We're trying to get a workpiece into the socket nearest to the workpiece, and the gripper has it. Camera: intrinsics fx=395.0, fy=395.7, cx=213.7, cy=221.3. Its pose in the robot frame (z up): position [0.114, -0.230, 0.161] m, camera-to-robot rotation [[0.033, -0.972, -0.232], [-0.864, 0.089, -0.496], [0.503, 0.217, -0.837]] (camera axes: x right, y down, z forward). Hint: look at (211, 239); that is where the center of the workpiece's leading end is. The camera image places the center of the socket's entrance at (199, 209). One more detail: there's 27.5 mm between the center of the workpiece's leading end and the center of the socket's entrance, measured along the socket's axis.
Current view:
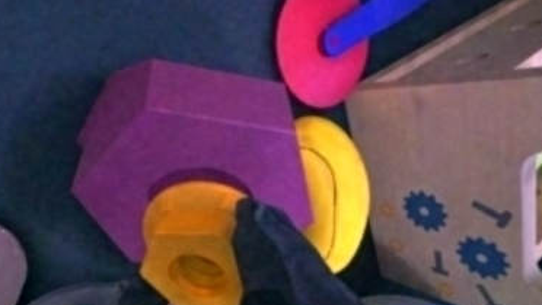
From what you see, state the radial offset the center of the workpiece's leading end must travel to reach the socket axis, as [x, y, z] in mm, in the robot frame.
[-15.6, -3.0, -11.4]
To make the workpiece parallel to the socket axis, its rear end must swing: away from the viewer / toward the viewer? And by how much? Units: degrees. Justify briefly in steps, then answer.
Leading end at (211, 239)
10 mm back along its center line: (200, 268)
If it were straight, that would be at (211, 273)
The difference has a component of 4.1 px toward the viewer
At about 2.41 px/mm, that's 4.1 / 2.41 = 1.7 mm
Its rear end leans asin(1.7 / 10) = 10° that way, so its leading end points away from the viewer
Answer: away, 10 degrees
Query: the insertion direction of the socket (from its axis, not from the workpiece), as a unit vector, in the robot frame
[0.59, -0.37, -0.71]
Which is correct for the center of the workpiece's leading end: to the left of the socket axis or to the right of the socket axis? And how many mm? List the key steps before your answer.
Leading end at (211, 239), socket at (199, 209)
Gap along the axis ≈ 27.5 mm
Pushed straight in, it lands at (209, 164)
Its miss has a component of 10.8 px to the right
Scale that way ≈ 3.23 px/mm
Offset = 10.8 / 3.23 = 3.3 mm
Answer: right, 3.3 mm
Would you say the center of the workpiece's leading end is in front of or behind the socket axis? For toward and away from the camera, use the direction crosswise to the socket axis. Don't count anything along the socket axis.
in front
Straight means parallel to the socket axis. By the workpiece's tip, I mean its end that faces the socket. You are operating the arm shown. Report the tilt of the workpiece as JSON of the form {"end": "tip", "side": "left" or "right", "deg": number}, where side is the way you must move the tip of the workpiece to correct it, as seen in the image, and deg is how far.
{"end": "tip", "side": "left", "deg": 15}
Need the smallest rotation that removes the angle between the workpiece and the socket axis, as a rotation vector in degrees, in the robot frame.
[13, -4, 13]
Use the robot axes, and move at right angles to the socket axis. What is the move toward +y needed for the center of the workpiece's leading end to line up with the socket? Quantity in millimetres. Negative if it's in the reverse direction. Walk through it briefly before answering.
Move to the right ≈ -3.3 mm, along [0.03, -0.88, 0.48]
Move away from the viewer ≈ 19.3 mm, along [-0.81, -0.31, -0.51]
y: -3.3 × -0.88 + 19.3 × -0.31 = -3.1 mm
Answer: -3.1
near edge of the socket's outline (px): (198, 167)
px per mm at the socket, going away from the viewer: 2.0
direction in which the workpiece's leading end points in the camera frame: [0.24, -0.62, 0.75]
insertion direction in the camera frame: [-0.02, -0.76, 0.65]
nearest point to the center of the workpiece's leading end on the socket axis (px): (198, 281)
